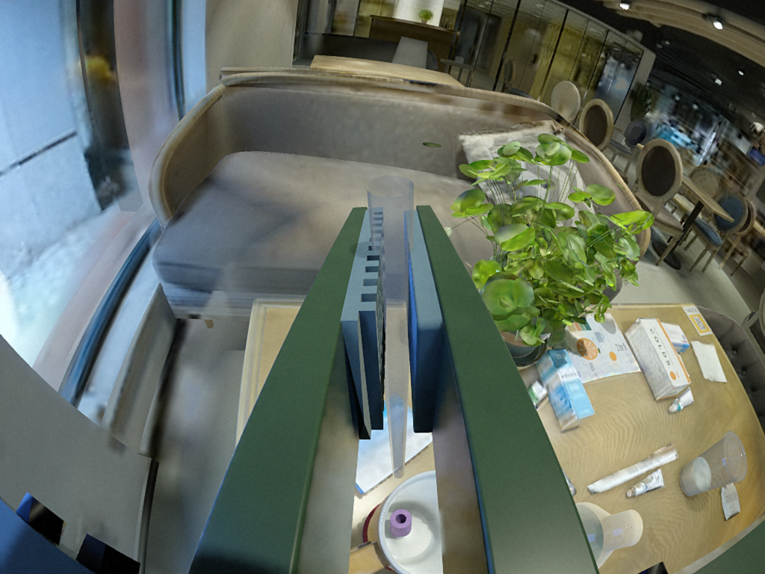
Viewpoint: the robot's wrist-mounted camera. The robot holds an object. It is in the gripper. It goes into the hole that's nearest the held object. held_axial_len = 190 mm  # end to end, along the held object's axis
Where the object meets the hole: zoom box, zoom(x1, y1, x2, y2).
zoom(350, 440, 460, 550)
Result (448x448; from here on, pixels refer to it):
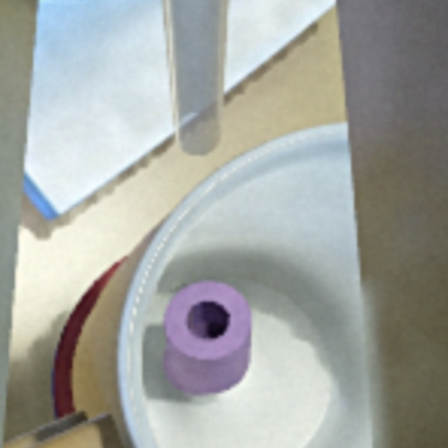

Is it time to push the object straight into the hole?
Not yet. Swing the object's back end 11.6° further from the camera, pivoting on its leading end. Then push it straight in.

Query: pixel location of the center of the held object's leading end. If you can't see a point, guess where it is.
(198, 134)

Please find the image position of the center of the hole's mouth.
(207, 320)

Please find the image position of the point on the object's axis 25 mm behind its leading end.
(197, 98)

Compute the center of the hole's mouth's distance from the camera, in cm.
32.4 cm

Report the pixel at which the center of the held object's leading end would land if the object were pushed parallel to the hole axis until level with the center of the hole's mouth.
(208, 319)

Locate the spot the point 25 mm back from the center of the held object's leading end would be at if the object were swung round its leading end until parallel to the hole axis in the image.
(194, 65)
